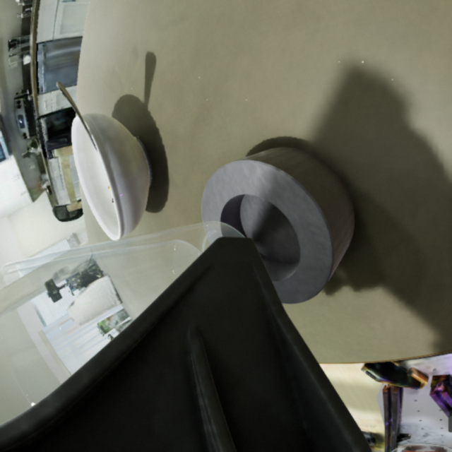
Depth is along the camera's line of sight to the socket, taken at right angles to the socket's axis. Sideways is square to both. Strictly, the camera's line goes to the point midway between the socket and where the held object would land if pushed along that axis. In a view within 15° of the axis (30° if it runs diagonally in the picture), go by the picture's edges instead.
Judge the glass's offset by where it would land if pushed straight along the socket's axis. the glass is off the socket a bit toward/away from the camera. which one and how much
toward, 9.3 mm
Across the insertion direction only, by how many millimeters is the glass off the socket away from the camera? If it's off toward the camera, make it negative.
-9.3 mm
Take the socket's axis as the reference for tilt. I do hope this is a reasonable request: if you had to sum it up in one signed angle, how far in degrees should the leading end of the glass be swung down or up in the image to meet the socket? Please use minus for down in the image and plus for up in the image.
+7°
